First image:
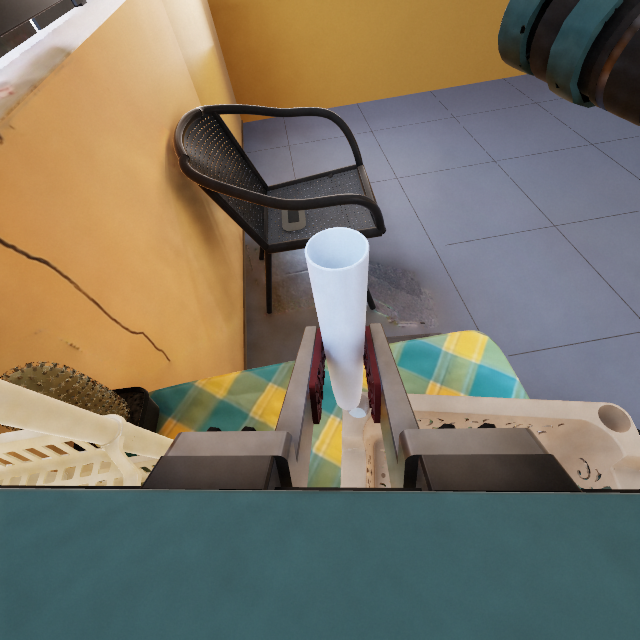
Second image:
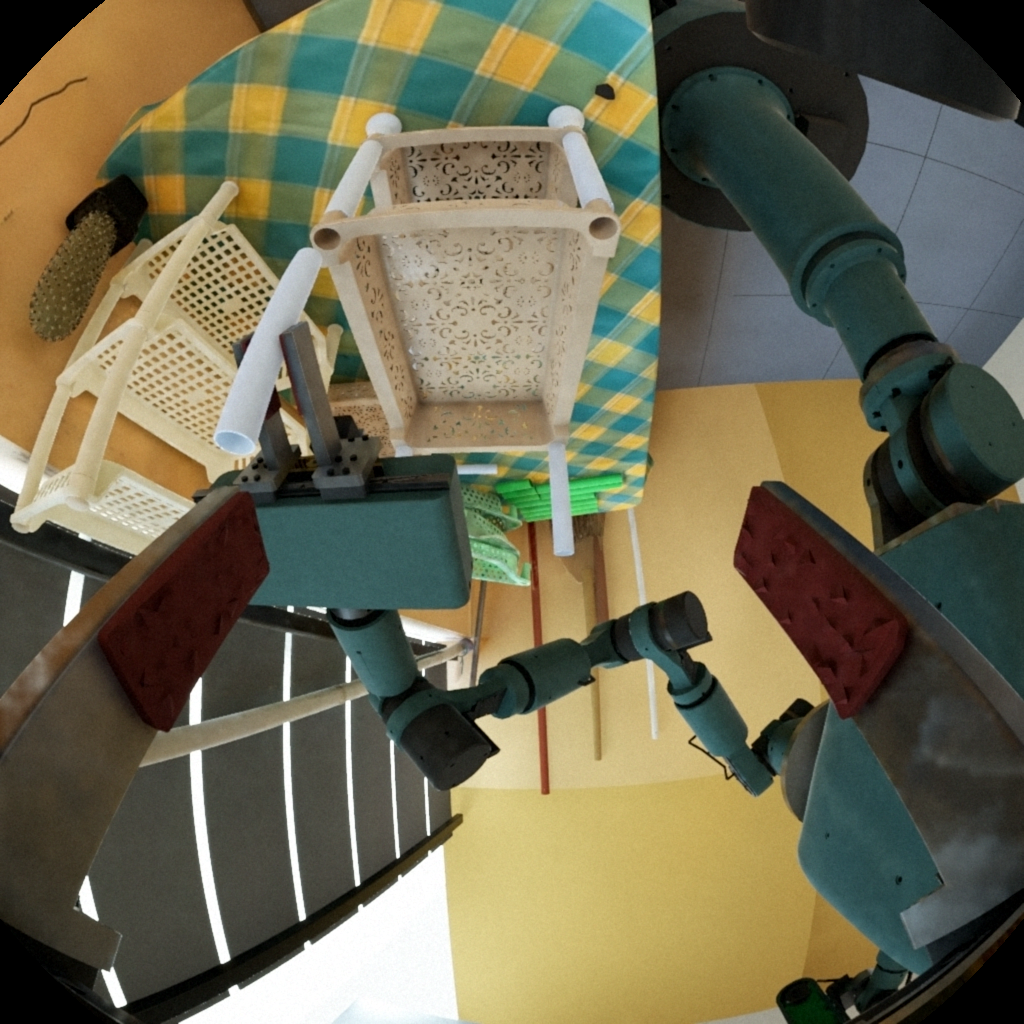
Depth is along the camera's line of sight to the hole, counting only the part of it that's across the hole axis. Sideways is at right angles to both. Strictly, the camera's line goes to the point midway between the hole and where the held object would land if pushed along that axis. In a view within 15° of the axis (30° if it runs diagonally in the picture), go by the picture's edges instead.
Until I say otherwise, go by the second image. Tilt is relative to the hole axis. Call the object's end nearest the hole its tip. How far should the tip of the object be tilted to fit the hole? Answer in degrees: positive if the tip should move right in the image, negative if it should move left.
-2.7°

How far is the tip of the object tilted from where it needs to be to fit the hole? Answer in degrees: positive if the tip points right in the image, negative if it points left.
+2.7°

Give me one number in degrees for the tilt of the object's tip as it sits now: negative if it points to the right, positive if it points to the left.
-2.7°

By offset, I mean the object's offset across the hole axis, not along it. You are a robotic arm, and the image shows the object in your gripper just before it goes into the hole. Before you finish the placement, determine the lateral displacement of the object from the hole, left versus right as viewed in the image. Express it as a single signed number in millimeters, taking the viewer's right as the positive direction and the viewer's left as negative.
-5.2 mm

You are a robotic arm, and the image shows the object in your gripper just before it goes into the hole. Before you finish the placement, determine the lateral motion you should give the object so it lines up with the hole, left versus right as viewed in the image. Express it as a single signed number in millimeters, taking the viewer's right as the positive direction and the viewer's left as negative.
+5.2 mm

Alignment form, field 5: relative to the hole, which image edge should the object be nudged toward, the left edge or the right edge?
Right edge

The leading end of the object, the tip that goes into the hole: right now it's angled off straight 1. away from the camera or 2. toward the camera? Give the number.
1

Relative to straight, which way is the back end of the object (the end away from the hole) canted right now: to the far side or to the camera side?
Camera side

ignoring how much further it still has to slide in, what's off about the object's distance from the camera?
it's too far

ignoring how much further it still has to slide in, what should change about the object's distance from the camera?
make it closer

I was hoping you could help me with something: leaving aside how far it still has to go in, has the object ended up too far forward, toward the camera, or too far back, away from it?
back
